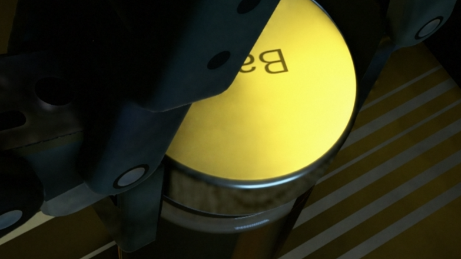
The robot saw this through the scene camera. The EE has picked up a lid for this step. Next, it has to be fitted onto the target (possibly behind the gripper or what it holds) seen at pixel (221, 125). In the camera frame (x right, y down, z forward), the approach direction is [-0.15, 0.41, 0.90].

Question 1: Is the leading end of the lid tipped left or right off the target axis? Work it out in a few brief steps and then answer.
Leading end at (227, 106)
10 mm back along its center line: (235, 79)
If it were straight, that would be at (233, 78)
The difference has a component of 2.6 px right
At about 5.69 px/mm, that's 2.6 / 5.69 = 0.5 mm
Its back end leans asin(0.5 / 10) = 3° that way, so its leading end points left
Answer: left
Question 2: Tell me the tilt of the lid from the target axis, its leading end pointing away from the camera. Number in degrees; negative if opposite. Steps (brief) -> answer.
Leading end at (227, 106)
10 mm back along its center line: (235, 79)
If it were straight, that would be at (233, 78)
The difference has a component of 0.5 px toward the camera
At about 4.84 px/mm, that's 0.5 / 4.84 = 0.1 mm
Its back end leans asin(0.1 / 10) = 1° that way, so its leading end points away from the camera
Answer: 1
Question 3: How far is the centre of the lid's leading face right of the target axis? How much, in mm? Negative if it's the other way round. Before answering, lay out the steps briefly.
Leading end at (227, 106), target at (221, 125)
Gap along the axis ≈ 8.6 mm
Pushed straight on, it lands at (223, 127)
Its miss has a component of 2.5 px right
Scale that way ≈ 5.06 px/mm
Offset = 2.5 / 5.06 = 0.5 mm
Answer: 0.5
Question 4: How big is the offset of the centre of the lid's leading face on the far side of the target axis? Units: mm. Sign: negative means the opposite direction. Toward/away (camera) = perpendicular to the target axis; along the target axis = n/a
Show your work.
Leading end at (227, 106), target at (221, 125)
Gap along the axis ≈ 8.6 mm
Pushed straight on, it lands at (223, 127)
Its miss has a component of 1.9 px toward the camera
Scale that way ≈ 4.44 px/mm
Offset = 1.9 / 4.44 = 0.4 mm
Answer: -0.4
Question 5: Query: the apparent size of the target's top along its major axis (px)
215 px
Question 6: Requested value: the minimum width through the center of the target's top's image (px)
188 px
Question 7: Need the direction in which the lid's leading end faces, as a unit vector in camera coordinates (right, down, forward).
[-0.19, 0.39, 0.90]
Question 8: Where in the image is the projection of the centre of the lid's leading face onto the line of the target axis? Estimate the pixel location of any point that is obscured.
(225, 103)
